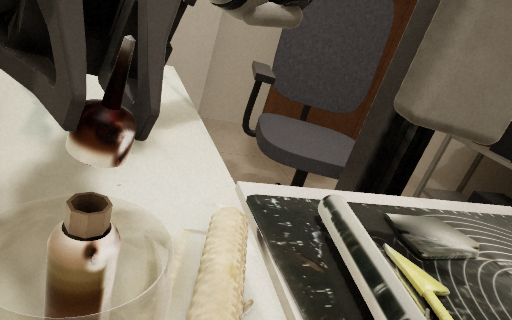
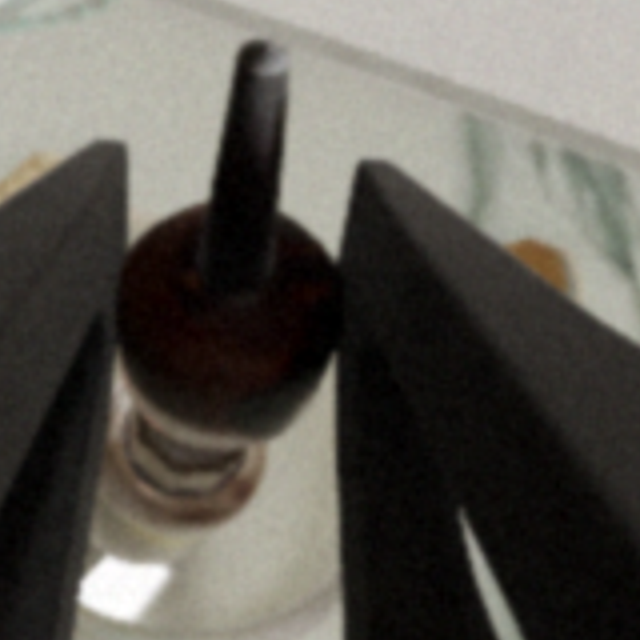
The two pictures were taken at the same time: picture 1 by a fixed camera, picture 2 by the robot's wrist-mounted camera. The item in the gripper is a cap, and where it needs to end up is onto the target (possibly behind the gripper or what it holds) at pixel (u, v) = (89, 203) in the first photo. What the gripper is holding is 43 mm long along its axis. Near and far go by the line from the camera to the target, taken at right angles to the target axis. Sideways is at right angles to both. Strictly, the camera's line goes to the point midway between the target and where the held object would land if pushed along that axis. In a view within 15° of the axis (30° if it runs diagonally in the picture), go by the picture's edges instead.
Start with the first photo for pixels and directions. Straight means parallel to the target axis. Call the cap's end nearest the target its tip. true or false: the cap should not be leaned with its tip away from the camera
true
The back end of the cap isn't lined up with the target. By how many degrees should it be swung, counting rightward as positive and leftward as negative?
-7°
